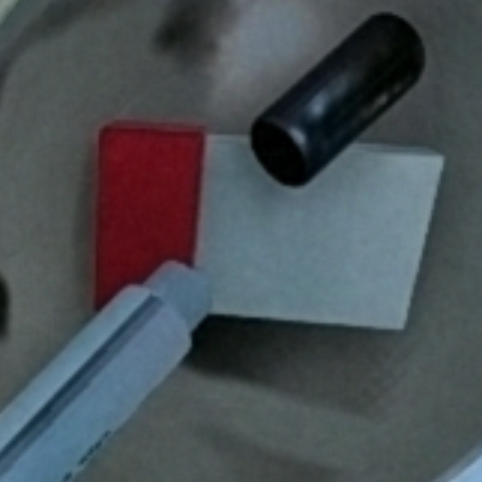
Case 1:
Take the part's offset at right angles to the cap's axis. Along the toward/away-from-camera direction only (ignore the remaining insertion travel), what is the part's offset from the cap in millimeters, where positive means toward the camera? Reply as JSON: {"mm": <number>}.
{"mm": 2}
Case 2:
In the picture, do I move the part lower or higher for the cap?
Move it higher in the picture.
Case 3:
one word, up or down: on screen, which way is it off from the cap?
down
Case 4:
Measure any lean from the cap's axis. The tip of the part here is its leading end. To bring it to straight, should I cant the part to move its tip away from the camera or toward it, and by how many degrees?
Tip toward the camera, 12°
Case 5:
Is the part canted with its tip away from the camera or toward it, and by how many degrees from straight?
Tip away from the camera, 12°
